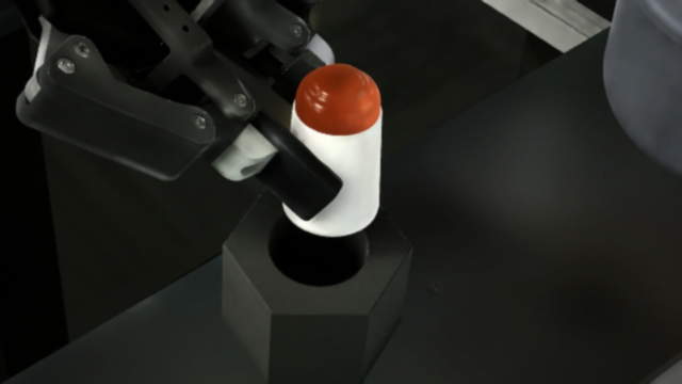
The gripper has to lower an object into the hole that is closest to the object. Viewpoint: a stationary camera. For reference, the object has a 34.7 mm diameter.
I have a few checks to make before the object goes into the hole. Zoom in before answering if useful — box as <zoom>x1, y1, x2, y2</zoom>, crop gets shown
<zoom>120, 10, 470, 360</zoom>
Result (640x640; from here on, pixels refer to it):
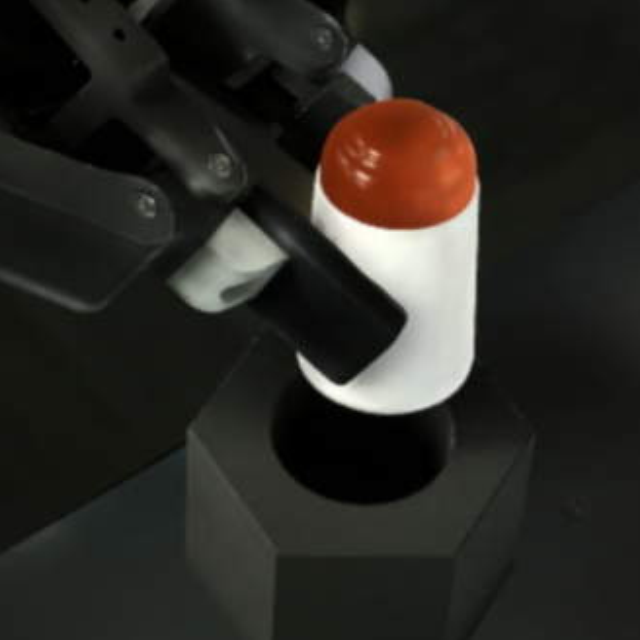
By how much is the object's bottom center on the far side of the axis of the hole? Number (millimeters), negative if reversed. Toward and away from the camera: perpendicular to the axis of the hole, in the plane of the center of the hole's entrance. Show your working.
Bottom at (383, 360), hole at (362, 429)
Gap along the axis ≈ 10.7 mm
Pushed straight in, it lands at (380, 393)
Its miss has a component of 37.6 px away from the camera
Scale that way ≈ 4.03 px/mm
Offset = 37.6 / 4.03 = 9.3 mm
Answer: 9.3
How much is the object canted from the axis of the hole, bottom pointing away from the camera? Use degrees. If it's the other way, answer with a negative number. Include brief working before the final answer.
Bottom at (383, 360)
50 mm back along its center line: (399, 163)
If it were straight, that would be at (399, 191)
The difference has a component of 29.7 px away from the camera
At about 4.06 px/mm, that's 29.7 / 4.06 = 7.3 mm
Its tail end leans asin(7.3 / 50) = 8° that way, so its bottom points toward the camera
Answer: -8
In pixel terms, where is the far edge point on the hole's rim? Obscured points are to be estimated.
(368, 357)
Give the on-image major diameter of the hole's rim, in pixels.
184
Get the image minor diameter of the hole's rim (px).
146
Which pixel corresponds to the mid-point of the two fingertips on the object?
(416, 292)
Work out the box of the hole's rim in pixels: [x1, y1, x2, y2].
[270, 357, 453, 504]
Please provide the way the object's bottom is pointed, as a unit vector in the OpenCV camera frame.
[-0.06, 0.73, 0.68]
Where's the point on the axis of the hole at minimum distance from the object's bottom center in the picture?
(365, 396)
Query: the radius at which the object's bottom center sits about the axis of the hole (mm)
9.8
